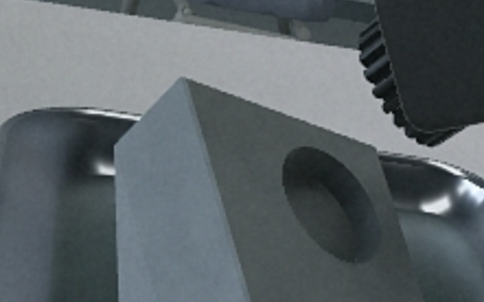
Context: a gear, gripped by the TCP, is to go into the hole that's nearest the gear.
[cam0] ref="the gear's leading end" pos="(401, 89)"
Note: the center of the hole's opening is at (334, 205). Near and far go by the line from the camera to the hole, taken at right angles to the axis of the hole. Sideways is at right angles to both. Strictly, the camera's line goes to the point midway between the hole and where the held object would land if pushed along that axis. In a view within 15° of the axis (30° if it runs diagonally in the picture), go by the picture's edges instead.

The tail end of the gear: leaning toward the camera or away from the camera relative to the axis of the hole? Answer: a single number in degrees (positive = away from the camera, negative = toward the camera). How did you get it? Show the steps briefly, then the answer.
If it were straight, the gear would be seen about 64° from end-on
It's seen about 65° from end-on
Its tail end leans 65 - 64 = 1° away from the camera, so its leading end points toward the camera
Answer: 1

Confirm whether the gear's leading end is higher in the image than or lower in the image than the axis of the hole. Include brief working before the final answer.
Leading end at (401, 89), hole at (334, 205)
Gap along the axis ≈ 22.0 mm
Pushed straight in, it lands at (318, 155)
Its miss has a component of 49.6 px up in the image
Scale that way ≈ 5.73 px/mm
Offset = 49.6 / 5.73 = 8.7 mm
Answer: higher

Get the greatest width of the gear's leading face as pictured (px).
138 px

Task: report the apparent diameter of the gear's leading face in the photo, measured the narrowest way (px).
53 px
